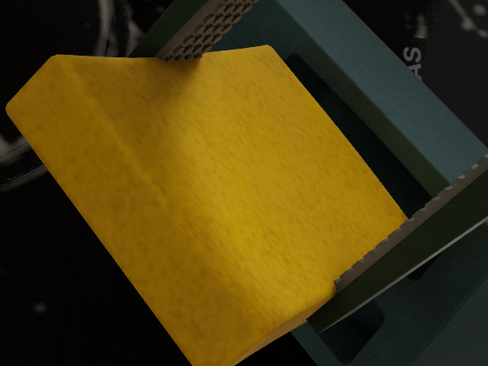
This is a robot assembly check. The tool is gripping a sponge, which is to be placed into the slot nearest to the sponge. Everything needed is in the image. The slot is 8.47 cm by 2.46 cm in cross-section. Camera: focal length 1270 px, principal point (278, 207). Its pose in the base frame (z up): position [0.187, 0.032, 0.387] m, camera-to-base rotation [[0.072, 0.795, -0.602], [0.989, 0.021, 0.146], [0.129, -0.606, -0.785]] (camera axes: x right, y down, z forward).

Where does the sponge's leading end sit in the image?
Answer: (328, 161)

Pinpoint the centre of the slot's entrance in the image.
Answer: (352, 162)

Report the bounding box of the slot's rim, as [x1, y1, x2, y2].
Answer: [255, 47, 462, 285]

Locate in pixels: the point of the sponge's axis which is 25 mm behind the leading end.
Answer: (295, 170)

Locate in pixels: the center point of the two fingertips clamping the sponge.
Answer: (219, 207)

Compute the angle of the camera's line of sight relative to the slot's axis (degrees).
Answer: 35

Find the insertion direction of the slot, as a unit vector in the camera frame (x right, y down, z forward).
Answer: [0.61, -0.03, 0.79]

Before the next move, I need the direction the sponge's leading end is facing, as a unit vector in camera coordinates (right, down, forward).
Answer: [0.42, -0.14, 0.90]

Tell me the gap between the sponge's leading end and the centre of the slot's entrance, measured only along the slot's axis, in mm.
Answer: 13.1

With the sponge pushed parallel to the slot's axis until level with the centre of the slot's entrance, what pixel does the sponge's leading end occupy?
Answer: (352, 161)

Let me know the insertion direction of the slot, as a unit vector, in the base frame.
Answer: [-0.45, 0.72, -0.52]

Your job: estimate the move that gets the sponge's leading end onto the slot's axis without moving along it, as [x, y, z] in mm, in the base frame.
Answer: [0.1, 0.0, -0.1]

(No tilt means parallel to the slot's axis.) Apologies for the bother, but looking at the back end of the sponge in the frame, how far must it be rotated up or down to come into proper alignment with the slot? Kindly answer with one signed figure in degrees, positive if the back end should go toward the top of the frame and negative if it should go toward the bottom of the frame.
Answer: +6°

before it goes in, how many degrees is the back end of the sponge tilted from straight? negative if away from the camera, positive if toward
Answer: +13°

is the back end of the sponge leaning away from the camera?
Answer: no

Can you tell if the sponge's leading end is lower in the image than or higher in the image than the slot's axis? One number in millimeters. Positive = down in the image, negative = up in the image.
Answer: -0.2

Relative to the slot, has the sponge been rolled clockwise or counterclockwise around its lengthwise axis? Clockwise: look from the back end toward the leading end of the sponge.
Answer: Clockwise

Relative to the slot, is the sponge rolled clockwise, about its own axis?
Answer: Yes

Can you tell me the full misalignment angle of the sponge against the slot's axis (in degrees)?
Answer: 14
